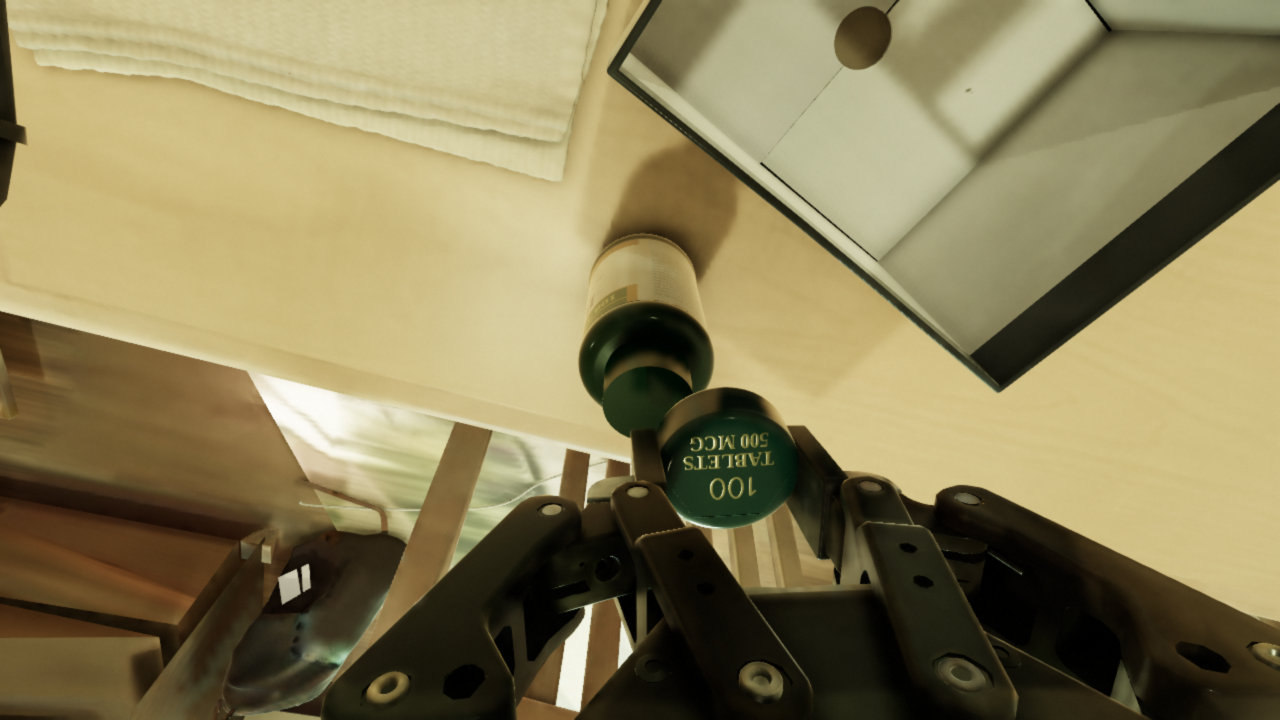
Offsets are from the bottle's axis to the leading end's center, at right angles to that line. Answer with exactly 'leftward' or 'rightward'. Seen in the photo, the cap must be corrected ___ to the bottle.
leftward
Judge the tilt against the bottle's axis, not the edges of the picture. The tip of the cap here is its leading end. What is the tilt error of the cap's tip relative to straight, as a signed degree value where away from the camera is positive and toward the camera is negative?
+5°
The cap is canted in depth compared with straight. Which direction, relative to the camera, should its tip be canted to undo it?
Toward the camera
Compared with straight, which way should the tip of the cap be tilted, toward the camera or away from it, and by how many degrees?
Toward the camera, 5°
